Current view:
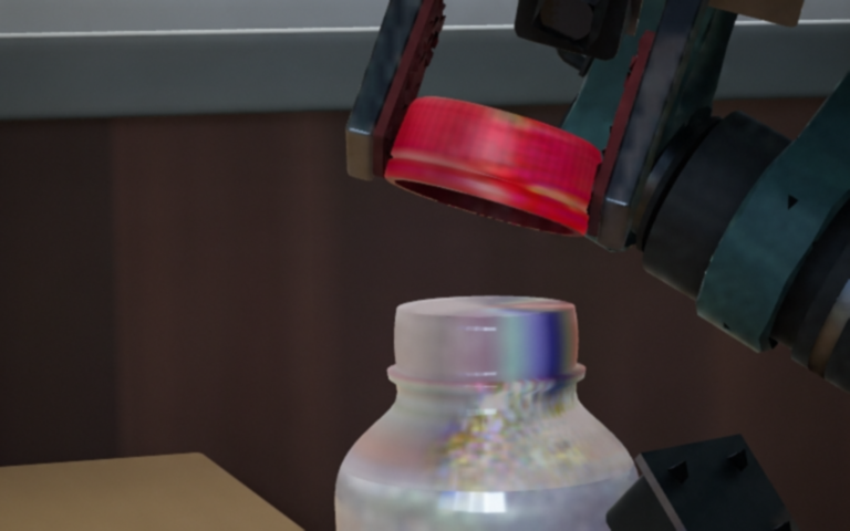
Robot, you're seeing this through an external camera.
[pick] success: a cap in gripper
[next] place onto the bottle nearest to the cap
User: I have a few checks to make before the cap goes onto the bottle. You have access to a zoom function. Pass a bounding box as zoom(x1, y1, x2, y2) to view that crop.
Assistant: zoom(230, 20, 600, 390)
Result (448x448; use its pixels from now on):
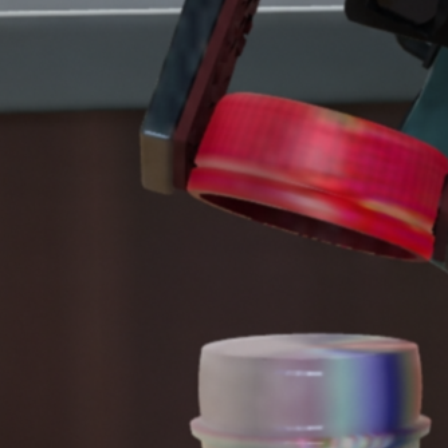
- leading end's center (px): [307, 226]
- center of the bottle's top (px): [309, 346]
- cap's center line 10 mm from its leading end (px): [324, 167]
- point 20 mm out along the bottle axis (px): [308, 226]
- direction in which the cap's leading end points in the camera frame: [-0.28, 0.96, -0.06]
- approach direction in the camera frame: [0.01, 0.99, 0.11]
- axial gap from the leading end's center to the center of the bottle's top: 20 mm
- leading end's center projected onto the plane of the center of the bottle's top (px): [309, 350]

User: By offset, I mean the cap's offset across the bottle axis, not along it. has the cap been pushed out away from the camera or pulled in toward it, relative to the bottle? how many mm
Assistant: pulled in toward the camera, 5 mm

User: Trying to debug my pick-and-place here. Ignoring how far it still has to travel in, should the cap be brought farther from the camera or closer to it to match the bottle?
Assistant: Farther

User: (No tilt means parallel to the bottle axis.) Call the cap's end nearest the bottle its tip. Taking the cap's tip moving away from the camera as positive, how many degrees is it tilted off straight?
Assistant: -10°
